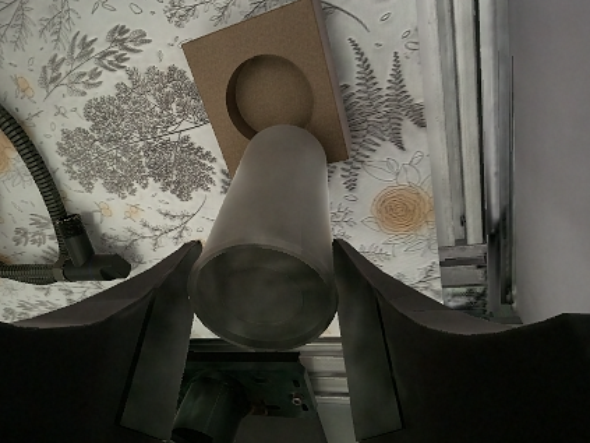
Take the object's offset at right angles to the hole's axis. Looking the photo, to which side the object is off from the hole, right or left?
Right

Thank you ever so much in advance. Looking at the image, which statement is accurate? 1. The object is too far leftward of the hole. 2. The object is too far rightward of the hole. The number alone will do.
2

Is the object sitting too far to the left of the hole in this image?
No

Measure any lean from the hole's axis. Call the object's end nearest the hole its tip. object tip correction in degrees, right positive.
8

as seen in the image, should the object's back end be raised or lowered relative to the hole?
it should be raised.

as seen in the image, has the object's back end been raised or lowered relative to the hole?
it's been lowered.

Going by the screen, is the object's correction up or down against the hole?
The correction is up on the screen.
